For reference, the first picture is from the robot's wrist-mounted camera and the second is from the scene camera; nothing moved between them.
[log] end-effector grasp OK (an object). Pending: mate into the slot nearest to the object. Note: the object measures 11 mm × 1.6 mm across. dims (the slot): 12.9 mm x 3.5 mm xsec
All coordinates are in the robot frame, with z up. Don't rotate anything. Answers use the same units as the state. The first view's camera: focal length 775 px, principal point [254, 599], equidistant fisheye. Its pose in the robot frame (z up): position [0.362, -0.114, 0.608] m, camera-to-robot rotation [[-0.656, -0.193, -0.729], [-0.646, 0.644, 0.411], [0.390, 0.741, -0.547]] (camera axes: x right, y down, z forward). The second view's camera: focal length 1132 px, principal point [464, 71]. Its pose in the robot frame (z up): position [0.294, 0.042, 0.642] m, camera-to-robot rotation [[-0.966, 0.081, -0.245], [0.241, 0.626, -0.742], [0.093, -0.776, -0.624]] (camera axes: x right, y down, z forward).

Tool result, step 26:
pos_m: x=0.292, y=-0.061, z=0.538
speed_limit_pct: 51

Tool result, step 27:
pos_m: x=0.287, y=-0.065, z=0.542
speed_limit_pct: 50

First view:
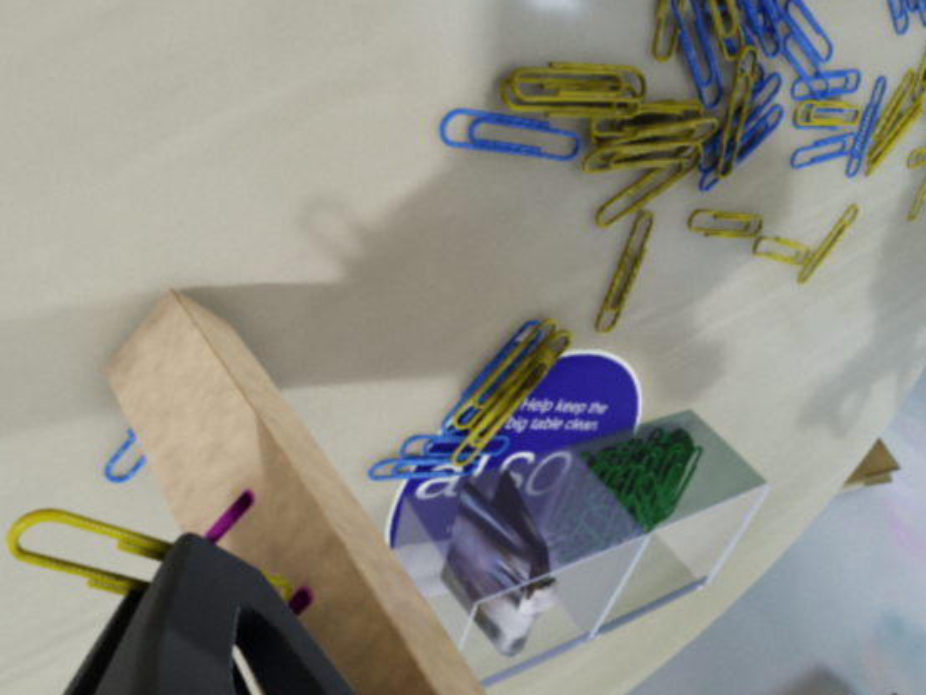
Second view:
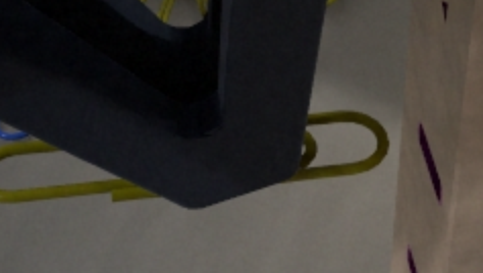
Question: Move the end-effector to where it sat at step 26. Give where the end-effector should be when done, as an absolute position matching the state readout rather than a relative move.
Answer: x=0.292, y=-0.061, z=0.538
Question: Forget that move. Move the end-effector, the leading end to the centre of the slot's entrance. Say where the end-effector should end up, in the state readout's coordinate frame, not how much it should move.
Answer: x=0.282, y=-0.061, z=0.540
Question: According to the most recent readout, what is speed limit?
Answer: 50%
